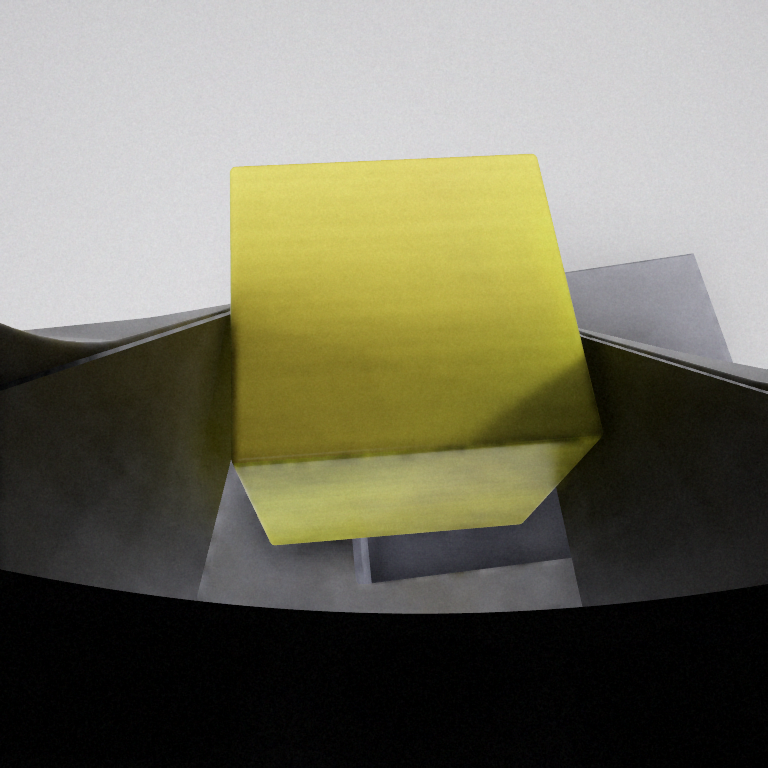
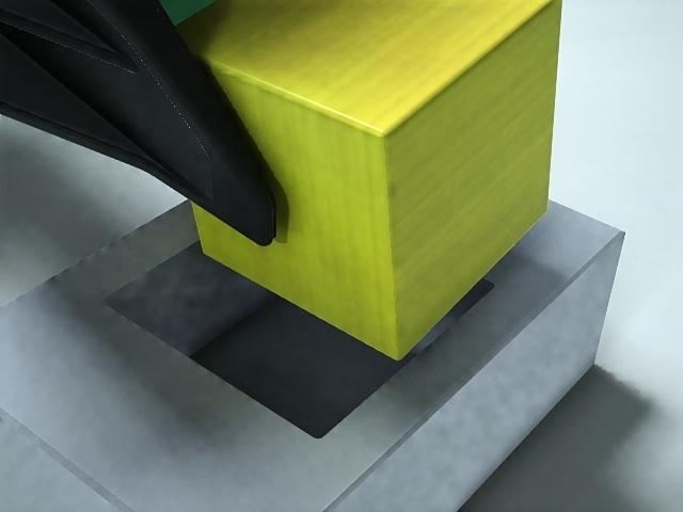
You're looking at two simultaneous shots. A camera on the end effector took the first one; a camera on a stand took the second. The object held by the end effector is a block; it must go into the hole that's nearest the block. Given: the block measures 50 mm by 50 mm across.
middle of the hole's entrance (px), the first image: (471, 437)
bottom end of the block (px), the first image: (386, 417)
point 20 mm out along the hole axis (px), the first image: (472, 400)
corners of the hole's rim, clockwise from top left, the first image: (335, 344), (572, 309), (634, 549), (356, 585)
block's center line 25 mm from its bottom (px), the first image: (393, 364)
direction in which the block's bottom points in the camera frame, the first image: [-0.04, 0.42, 0.91]
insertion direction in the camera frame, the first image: [0.11, 0.42, 0.90]
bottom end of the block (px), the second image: (375, 233)
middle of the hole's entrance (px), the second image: (302, 292)
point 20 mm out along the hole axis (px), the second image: (303, 209)
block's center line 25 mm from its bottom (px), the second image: (367, 132)
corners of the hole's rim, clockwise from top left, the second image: (100, 300), (290, 183), (497, 285), (318, 440)
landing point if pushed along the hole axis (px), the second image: (373, 261)
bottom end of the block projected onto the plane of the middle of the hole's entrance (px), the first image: (389, 430)

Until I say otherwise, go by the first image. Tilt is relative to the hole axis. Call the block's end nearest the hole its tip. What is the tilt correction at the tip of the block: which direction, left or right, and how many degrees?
Right, 8.5°

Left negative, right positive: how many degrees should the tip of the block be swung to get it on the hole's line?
8.5°

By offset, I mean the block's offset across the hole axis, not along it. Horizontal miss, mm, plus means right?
-17.4 mm

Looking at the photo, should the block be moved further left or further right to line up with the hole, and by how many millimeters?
Further right, 17.4 mm

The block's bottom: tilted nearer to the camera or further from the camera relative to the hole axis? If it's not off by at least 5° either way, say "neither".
neither

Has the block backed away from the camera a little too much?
Yes

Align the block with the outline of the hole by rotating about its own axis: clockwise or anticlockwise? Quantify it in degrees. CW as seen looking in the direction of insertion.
anticlockwise, 0.6°

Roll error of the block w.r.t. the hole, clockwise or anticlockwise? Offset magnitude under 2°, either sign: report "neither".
neither
